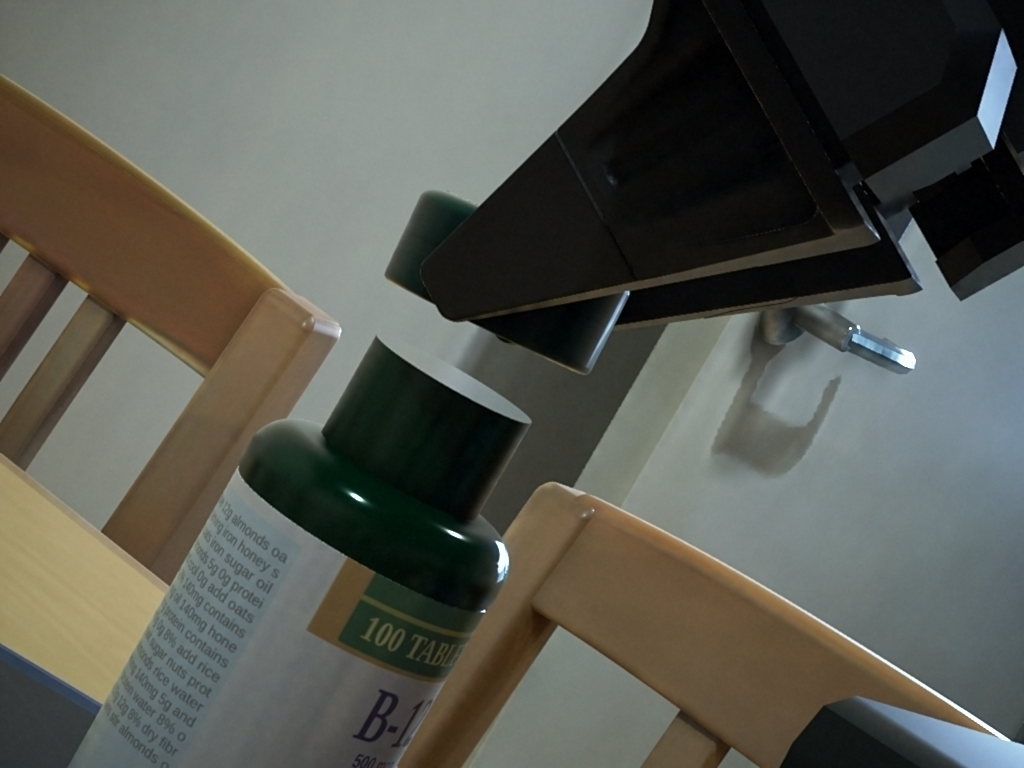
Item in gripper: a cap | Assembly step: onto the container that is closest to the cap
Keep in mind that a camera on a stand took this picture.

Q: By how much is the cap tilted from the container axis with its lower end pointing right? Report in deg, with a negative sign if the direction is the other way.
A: 4
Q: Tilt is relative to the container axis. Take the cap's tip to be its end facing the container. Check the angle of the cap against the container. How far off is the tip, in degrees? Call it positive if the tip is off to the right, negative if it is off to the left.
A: +4°
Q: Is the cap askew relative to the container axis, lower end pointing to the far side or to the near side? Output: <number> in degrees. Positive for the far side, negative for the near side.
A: -4
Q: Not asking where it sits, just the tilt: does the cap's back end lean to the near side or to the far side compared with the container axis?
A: far side
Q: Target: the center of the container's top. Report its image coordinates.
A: (454, 378)
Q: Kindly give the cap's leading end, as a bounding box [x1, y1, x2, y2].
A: [382, 277, 587, 376]
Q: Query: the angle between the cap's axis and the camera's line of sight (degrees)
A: 89°
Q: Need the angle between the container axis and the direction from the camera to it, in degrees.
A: 83°
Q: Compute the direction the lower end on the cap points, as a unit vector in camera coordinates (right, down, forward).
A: [-0.44, 0.90, 0.03]
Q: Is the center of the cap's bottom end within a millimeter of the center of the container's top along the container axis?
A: no
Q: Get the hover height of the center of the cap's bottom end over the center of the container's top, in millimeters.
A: 10 mm
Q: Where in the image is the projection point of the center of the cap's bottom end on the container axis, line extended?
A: (484, 326)
